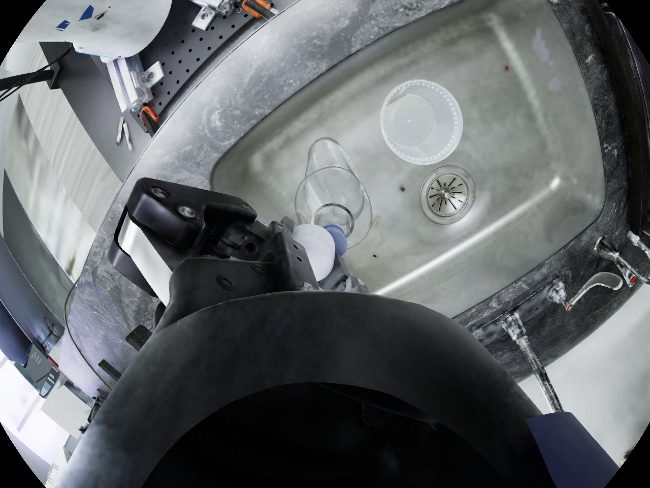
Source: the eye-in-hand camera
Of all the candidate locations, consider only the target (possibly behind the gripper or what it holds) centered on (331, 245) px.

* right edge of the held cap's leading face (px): [334, 250]
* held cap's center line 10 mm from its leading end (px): [307, 254]
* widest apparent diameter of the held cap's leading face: 51 px
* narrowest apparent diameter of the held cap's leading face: 44 px
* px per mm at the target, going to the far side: 1.4
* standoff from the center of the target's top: 1 mm
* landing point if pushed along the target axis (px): [309, 246]
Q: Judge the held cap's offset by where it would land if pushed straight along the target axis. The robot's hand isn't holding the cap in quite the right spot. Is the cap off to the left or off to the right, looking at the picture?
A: It's off to the left.
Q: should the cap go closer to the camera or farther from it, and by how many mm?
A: closer to the camera, 3 mm
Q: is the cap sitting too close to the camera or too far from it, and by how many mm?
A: too far from the camera, 3 mm
